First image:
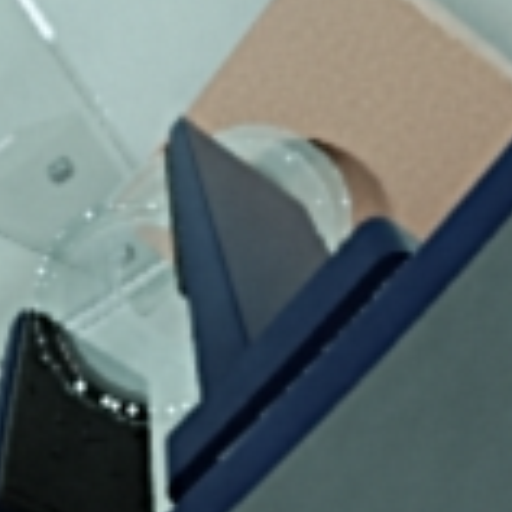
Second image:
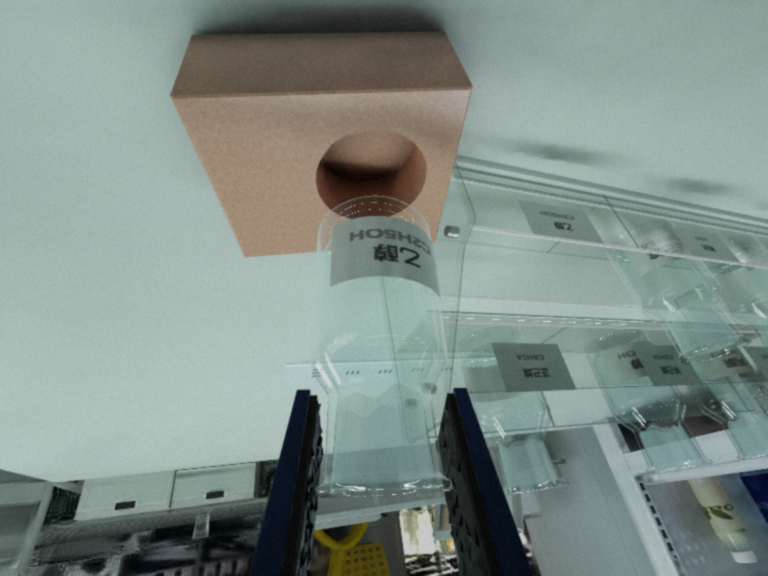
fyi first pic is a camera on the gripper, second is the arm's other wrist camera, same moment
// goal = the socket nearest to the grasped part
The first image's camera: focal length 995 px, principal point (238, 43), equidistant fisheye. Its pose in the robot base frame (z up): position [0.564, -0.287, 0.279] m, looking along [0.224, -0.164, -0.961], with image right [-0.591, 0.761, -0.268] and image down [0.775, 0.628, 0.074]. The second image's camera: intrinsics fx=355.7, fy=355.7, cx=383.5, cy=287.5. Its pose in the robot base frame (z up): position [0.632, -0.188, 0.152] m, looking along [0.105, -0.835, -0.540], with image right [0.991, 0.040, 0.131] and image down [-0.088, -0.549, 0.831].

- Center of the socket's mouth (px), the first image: (306, 226)
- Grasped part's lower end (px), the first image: (260, 217)
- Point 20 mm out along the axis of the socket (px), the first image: (289, 247)
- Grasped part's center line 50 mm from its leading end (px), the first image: (205, 260)
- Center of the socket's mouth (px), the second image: (371, 181)
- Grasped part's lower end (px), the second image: (373, 235)
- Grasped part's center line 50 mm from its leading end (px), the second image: (378, 354)
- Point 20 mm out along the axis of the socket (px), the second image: (377, 216)
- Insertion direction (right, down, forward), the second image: [-0.13, -0.83, 0.54]
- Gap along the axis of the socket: 20.4 mm
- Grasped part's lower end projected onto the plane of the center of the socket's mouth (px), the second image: (368, 199)
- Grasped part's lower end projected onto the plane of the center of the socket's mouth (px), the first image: (280, 197)
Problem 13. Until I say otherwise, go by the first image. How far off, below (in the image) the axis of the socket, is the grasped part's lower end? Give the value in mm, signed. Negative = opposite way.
-7.1
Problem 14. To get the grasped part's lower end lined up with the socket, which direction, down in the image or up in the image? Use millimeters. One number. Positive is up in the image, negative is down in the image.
-7.1
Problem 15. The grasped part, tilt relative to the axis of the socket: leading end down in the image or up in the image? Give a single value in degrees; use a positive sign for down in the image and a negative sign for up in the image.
5
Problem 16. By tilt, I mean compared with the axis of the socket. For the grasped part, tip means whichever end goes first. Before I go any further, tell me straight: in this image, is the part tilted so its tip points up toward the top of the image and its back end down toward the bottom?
No
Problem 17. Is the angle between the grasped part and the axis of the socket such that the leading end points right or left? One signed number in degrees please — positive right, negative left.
-2
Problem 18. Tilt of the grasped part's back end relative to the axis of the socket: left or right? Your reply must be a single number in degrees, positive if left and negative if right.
-2
